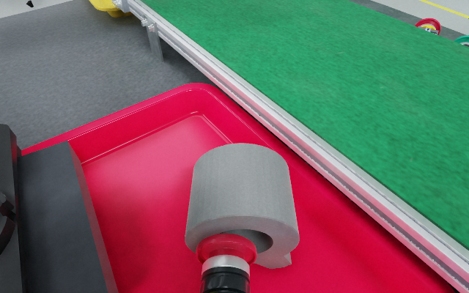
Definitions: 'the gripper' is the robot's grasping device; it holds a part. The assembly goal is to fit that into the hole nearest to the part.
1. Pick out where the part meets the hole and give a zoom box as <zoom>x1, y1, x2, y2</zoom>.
<zoom>150, 123, 320, 293</zoom>
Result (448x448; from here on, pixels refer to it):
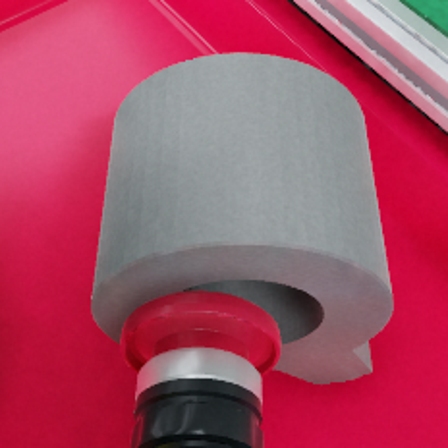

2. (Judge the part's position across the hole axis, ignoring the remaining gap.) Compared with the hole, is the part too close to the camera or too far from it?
Too far

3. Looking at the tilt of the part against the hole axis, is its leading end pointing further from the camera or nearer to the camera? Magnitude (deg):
further, 6 degrees

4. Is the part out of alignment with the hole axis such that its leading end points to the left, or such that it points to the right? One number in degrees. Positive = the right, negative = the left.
1

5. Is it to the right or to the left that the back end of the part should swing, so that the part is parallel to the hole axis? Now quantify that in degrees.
right, 1 degree

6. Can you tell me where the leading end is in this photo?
x=201, y=323

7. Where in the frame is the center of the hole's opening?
x=241, y=317

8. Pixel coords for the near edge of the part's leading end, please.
x=200, y=284

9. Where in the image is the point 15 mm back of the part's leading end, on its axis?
x=199, y=382

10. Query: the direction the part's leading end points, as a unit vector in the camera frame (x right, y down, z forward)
[0.01, -0.66, 0.75]

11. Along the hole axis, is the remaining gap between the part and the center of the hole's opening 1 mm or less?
yes

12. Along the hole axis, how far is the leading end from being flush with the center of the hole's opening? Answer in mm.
0.9 mm

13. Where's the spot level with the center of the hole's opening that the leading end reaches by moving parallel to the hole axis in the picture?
x=201, y=320

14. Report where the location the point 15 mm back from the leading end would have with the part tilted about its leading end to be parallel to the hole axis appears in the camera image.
x=200, y=385
